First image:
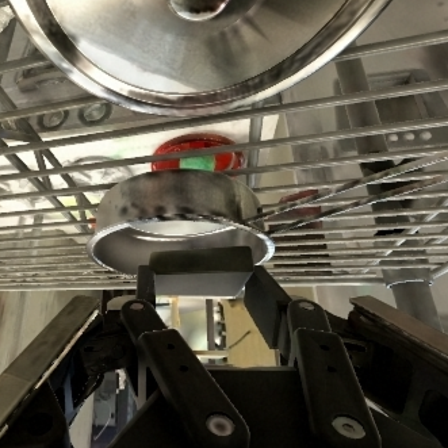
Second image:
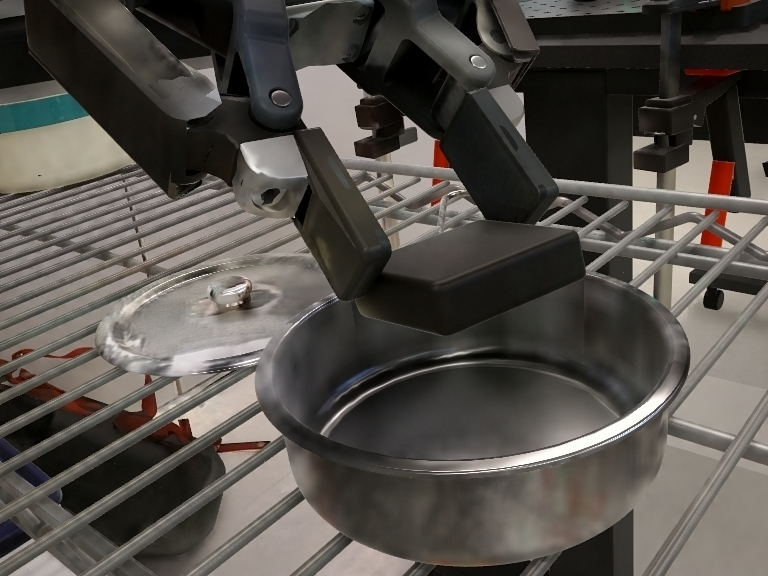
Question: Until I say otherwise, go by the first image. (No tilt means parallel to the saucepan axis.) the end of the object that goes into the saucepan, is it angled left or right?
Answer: left
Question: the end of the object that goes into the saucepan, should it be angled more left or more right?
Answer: right
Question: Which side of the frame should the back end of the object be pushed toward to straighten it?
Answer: Left
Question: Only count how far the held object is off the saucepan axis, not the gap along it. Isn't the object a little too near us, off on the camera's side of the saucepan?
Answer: Yes
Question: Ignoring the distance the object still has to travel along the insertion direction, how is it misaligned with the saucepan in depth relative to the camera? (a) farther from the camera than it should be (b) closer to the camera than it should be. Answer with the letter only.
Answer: b
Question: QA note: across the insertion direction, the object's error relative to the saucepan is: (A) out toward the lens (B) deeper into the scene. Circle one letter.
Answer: A
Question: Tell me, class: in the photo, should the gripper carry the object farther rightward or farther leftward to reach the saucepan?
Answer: It should carry it farther leftward.
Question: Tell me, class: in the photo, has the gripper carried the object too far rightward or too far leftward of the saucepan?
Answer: It has carried it too far rightward.
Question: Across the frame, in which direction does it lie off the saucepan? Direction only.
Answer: right
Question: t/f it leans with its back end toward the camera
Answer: true
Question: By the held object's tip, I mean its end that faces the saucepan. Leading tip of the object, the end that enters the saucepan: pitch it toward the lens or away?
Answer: Toward the lens
